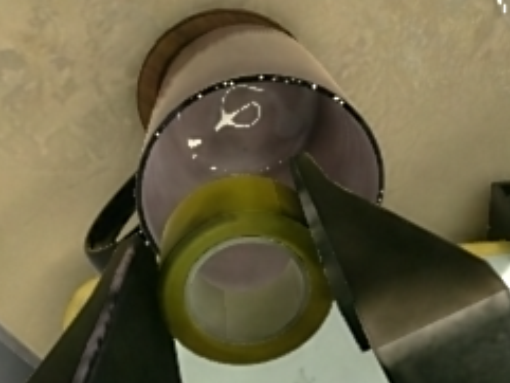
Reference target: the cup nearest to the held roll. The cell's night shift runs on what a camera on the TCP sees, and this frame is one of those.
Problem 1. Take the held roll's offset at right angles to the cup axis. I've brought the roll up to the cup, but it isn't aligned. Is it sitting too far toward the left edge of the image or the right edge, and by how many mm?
The left edge, 9.2 mm
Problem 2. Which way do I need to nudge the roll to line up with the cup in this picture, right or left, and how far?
Right, 9.2 mm
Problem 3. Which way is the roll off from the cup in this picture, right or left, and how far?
Left, 9.2 mm
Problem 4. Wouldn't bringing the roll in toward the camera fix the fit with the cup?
No
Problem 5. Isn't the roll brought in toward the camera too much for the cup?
Yes
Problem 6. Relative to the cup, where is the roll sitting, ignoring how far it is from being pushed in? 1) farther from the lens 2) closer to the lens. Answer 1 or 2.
2
